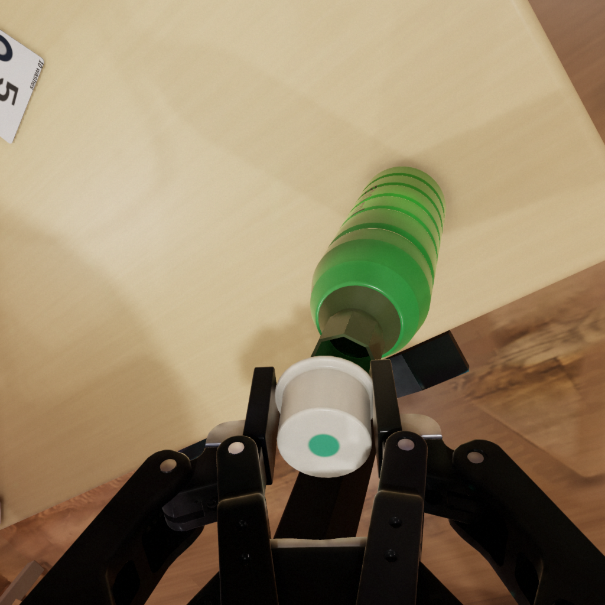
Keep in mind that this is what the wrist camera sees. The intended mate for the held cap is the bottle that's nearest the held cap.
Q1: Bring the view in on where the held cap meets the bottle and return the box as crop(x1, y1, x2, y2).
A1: crop(200, 230, 440, 470)
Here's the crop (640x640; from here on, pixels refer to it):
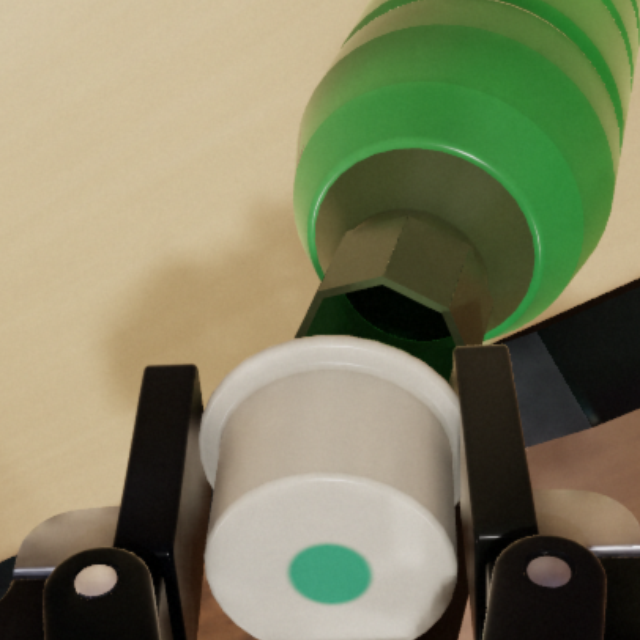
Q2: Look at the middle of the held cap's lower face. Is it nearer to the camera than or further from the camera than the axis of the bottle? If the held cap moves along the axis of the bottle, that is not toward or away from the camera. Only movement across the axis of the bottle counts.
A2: Nearer
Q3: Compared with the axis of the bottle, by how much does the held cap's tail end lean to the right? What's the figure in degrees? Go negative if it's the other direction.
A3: 12
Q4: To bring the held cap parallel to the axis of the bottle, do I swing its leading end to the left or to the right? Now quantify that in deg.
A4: Right, 12°
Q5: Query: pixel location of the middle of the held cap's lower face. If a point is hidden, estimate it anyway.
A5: [336, 443]
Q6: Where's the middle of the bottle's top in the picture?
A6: [382, 356]
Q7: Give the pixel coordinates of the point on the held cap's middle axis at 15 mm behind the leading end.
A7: [331, 524]
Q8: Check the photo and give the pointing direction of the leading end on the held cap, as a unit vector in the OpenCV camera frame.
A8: [0.07, -0.52, 0.85]
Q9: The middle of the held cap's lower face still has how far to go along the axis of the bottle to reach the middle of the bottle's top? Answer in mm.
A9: 40 mm
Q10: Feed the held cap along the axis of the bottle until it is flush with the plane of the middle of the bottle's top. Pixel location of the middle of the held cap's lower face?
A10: [398, 288]
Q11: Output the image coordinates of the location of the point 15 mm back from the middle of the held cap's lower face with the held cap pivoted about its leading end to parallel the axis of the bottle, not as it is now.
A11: [306, 516]
